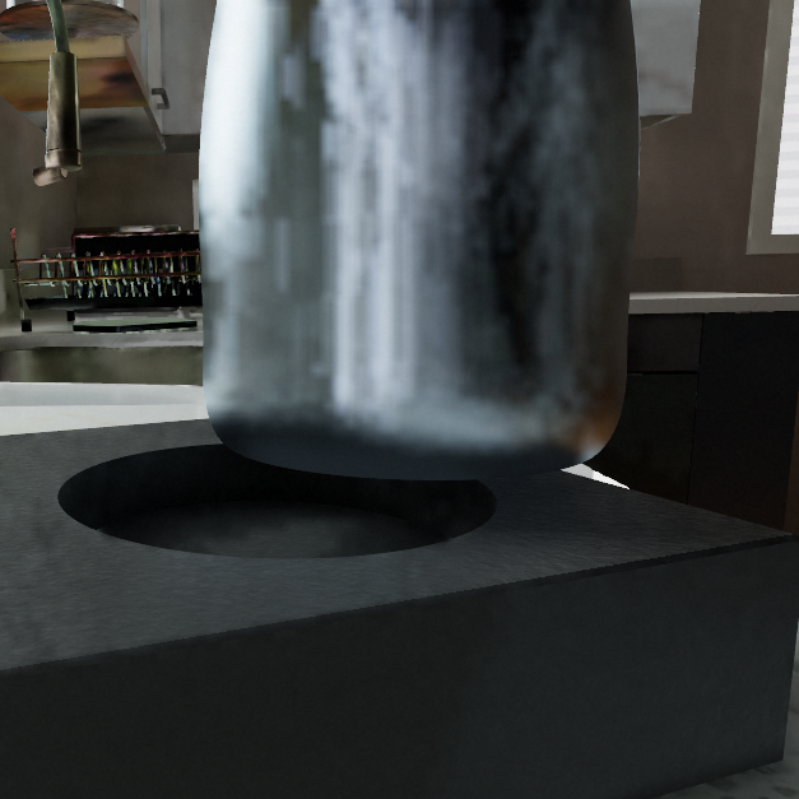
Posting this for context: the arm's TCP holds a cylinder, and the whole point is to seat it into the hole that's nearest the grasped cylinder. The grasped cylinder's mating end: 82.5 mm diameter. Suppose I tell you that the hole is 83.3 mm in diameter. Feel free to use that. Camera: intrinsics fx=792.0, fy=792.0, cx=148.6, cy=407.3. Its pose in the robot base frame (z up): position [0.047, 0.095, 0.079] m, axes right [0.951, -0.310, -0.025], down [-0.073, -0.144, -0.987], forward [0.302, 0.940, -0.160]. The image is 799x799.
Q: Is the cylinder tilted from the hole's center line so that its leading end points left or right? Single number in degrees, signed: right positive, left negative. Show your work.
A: Leading end at (397, 443)
50 mm back along its center line: (401, 204)
If it were straight, that would be at (403, 203)
The difference has a component of 1.9 px left
At about 5.12 px/mm, that's 1.9 / 5.12 = 0.4 mm
Its rear end leans asin(0.4 / 50) = 0° that way
Answer: 0
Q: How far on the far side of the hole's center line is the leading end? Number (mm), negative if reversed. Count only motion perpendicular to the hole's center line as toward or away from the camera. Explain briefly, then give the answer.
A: Leading end at (397, 443), hole at (268, 485)
Gap along the axis ≈ 5.1 mm
Pushed straight in, it lands at (396, 467)
Its miss has a component of 22.6 px away from the camera
Scale that way ≈ 1.18 px/mm
Offset = 22.6 / 1.18 = 19.2 mm
Answer: 19.2
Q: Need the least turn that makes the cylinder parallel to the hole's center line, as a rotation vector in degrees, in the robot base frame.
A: [2, 0, 0]
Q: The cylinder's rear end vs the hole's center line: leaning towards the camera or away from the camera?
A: away
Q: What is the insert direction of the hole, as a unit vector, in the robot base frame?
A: [0.00, 0.00, -1.00]
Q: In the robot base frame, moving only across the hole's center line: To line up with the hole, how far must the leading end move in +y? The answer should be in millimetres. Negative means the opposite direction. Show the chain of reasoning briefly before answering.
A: Move right ≈ -25.8 mm, along [0.85, -0.52, 0.00]
Move away from the camera ≈ -19.2 mm, along [0.52, 0.85, 0.00]
y: -25.8 × -0.52 + -19.2 × 0.85 = -2.9 mm
Answer: -2.9
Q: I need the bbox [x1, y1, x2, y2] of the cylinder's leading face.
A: [221, 418, 598, 483]
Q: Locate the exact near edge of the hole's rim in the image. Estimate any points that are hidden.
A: (244, 557)
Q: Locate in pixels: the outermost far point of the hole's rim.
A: (282, 442)
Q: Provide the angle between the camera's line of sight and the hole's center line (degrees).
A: 75 deg
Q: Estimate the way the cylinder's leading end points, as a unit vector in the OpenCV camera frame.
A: [0.03, 0.99, 0.13]
